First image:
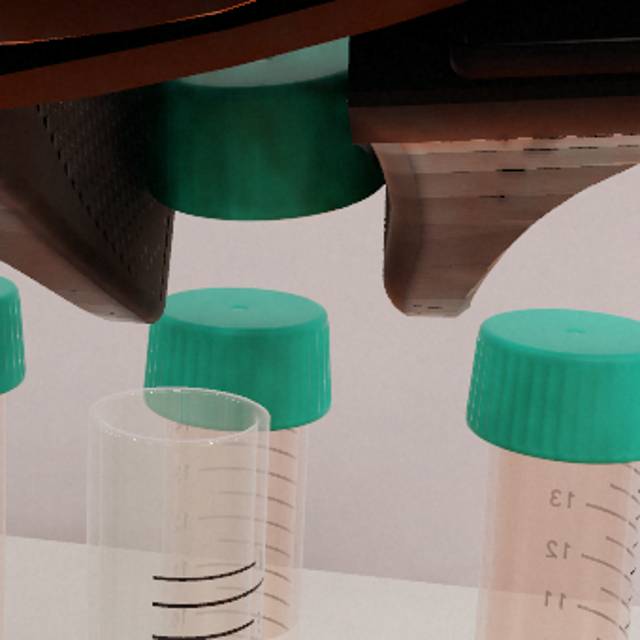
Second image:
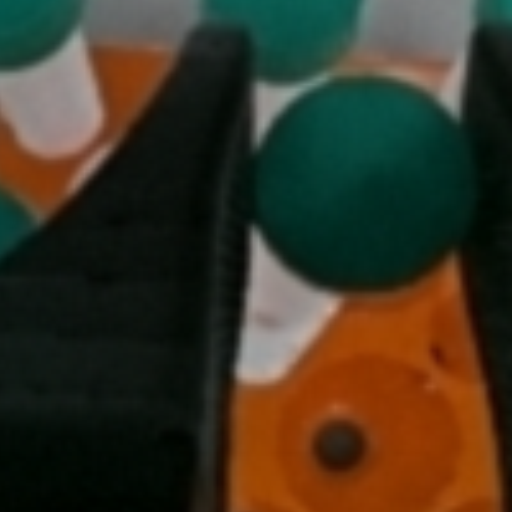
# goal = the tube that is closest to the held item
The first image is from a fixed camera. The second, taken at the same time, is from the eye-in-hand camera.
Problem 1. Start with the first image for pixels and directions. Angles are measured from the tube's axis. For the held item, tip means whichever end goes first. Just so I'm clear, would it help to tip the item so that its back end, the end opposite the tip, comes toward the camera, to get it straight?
No
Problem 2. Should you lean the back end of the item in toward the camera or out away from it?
away
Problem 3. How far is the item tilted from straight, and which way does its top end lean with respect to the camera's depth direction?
9 degrees, top end toward the camera
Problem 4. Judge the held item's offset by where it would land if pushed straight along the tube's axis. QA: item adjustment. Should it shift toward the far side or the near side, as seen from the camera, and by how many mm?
Near side, 3 mm
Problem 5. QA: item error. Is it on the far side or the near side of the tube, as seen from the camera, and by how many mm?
Far side, 3 mm
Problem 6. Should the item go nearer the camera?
Yes
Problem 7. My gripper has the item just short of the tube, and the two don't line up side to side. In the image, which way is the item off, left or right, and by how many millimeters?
Right, 7 mm
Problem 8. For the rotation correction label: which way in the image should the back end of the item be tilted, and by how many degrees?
Right, 5°
